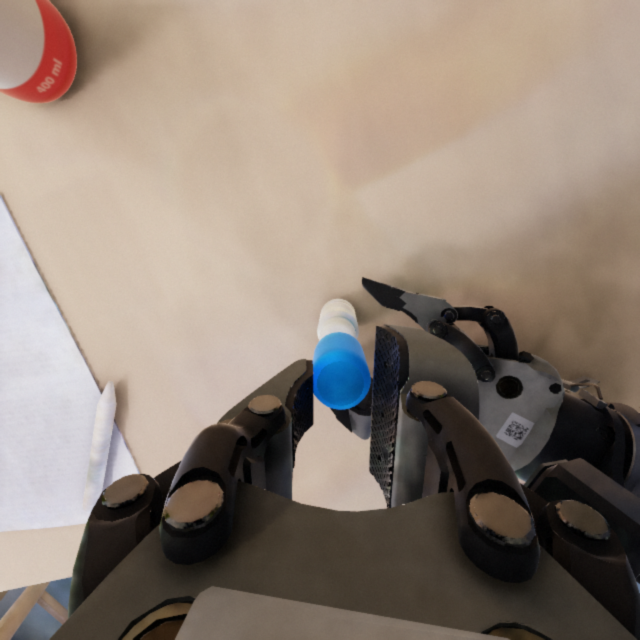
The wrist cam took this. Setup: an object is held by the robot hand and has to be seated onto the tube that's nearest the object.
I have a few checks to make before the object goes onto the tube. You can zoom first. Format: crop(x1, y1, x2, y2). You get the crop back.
crop(280, 270, 390, 380)
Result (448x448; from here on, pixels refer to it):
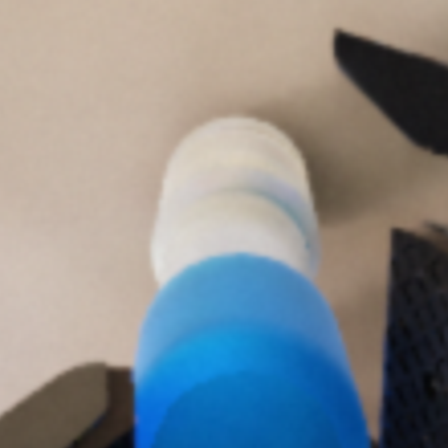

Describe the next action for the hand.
Swing the object's tail end 4° away from the camera, pivoting on its leading end. Shift the object 1 mm away from the camera. Then guide it straight on.
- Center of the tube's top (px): [236, 288]
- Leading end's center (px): [238, 350]
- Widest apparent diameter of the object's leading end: 203 px
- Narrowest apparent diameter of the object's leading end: 193 px
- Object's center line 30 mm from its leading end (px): [244, 440]
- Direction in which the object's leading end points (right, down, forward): [0.04, -0.19, 0.98]
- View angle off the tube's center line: 19°
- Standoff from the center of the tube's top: 25 mm
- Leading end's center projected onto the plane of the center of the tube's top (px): [238, 284]
